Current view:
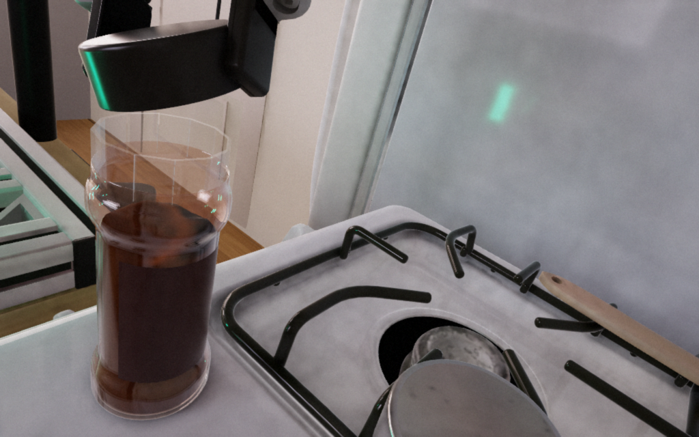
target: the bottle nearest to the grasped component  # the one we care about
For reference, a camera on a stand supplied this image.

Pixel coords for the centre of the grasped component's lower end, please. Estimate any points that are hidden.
[178, 90]
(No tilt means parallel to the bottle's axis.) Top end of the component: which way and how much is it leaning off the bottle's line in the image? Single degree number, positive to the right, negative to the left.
-19.7°
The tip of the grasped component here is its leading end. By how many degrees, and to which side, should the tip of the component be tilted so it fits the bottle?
19.7° to the left
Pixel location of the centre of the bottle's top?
[166, 134]
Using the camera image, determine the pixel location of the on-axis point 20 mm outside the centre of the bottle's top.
[169, 74]
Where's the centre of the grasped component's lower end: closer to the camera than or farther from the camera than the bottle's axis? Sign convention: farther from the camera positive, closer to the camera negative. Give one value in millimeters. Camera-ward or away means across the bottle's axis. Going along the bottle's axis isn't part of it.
9
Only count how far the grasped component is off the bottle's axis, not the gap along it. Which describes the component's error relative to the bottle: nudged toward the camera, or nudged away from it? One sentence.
It's nudged away from the camera.
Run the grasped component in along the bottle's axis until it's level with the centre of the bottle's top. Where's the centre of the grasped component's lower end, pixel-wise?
[175, 126]
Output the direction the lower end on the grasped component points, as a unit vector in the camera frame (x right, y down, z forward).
[0.11, 0.86, 0.50]
